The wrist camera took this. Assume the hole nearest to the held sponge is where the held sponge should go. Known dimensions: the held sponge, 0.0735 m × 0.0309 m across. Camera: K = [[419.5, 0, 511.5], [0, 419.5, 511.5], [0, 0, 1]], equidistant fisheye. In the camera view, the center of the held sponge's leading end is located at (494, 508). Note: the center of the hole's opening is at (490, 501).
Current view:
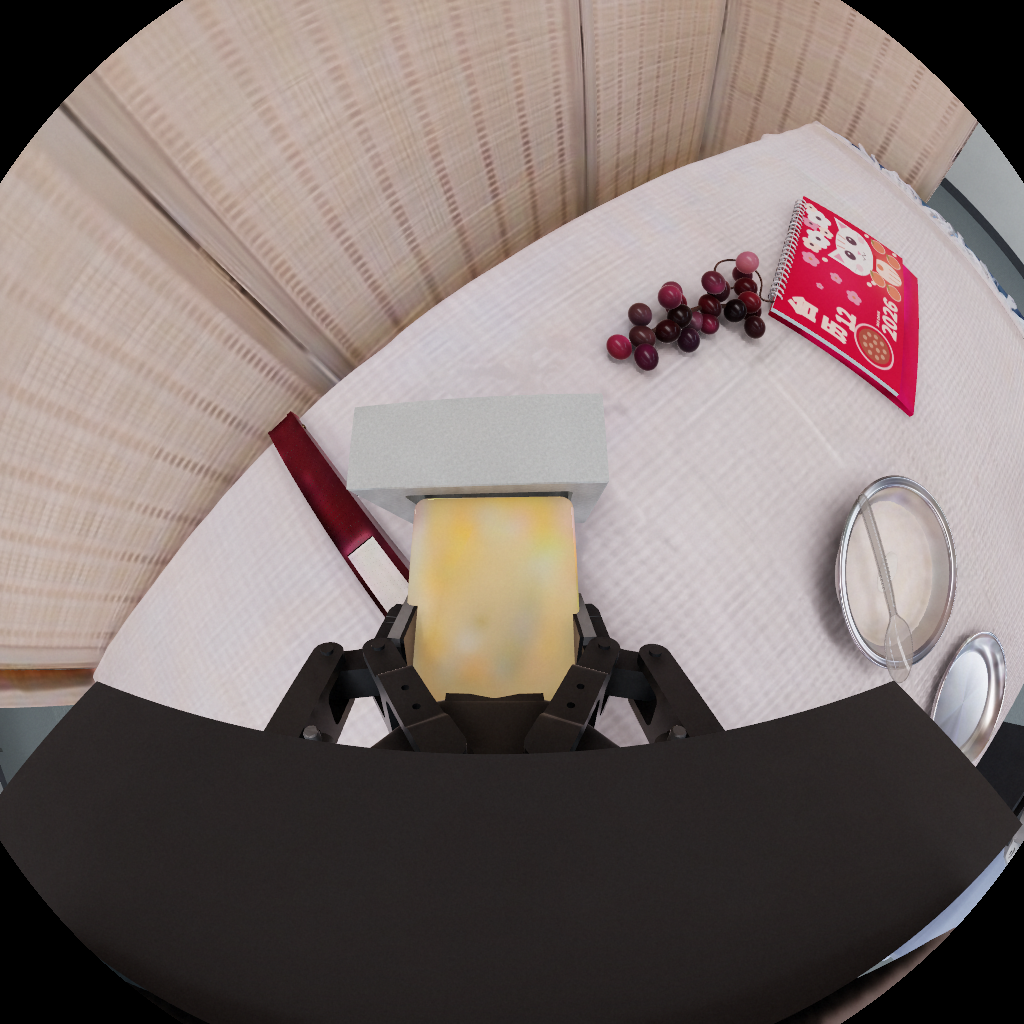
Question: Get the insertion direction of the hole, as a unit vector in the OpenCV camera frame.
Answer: [-0.01, -0.98, 0.18]

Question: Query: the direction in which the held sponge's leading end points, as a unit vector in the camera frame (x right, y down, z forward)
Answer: [0.00, -0.92, 0.39]

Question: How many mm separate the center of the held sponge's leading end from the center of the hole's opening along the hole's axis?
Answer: 3.6 mm

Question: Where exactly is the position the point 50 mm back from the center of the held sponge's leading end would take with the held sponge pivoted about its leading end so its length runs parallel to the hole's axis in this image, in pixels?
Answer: (495, 612)

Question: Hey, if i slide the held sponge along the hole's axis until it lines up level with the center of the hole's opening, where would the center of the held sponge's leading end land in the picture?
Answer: (494, 501)

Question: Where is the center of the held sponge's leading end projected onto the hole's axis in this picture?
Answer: (490, 508)

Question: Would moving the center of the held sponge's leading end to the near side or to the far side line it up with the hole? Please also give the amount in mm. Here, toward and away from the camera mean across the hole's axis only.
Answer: Hard to tell from this view: probably between 2.0 mm to the near side and 8.0 mm to the far side. A closer look or another angle would help.

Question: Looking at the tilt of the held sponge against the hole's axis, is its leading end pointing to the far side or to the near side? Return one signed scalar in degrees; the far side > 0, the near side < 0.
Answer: 12

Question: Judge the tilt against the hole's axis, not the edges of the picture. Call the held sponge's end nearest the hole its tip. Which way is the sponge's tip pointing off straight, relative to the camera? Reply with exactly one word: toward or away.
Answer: away

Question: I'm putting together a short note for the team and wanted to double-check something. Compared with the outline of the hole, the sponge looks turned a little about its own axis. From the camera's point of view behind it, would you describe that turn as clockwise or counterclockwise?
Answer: Clockwise

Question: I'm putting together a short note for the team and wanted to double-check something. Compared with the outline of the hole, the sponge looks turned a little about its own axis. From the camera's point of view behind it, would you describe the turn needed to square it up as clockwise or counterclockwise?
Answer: Counterclockwise

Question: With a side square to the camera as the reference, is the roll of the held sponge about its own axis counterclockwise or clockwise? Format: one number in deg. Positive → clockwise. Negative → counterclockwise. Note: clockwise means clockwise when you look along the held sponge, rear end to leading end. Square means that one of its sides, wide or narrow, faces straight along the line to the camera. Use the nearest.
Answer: -4

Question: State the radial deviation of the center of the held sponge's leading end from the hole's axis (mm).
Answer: 2.0 mm
